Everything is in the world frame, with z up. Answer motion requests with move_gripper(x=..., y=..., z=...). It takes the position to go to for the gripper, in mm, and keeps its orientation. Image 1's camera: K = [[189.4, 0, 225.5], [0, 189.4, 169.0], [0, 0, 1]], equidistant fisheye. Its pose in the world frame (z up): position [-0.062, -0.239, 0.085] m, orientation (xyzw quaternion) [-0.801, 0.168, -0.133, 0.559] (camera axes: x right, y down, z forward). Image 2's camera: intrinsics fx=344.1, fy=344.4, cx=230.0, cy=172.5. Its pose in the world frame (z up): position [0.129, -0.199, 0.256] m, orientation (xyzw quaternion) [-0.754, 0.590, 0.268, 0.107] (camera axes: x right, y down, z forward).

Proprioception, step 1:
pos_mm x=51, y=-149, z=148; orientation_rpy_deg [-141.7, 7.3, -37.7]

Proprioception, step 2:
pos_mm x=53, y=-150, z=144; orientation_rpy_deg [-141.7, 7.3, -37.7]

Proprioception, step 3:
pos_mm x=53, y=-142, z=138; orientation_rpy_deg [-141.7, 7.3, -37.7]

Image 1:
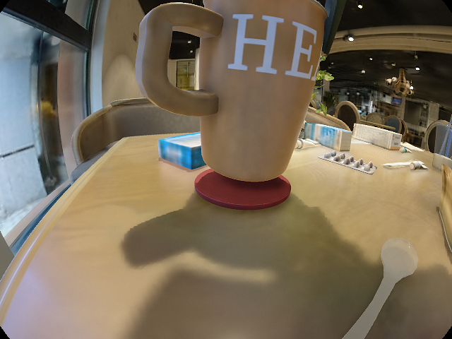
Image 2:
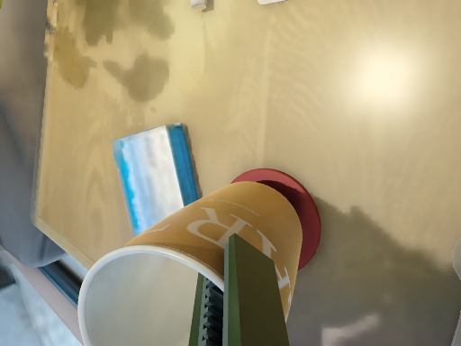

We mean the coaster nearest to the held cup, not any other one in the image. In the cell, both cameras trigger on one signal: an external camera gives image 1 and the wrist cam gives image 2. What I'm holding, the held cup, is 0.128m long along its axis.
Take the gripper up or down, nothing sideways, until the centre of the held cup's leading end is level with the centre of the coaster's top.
move_gripper(x=53, y=-142, z=118)

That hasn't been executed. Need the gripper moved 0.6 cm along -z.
move_gripper(x=53, y=-142, z=132)
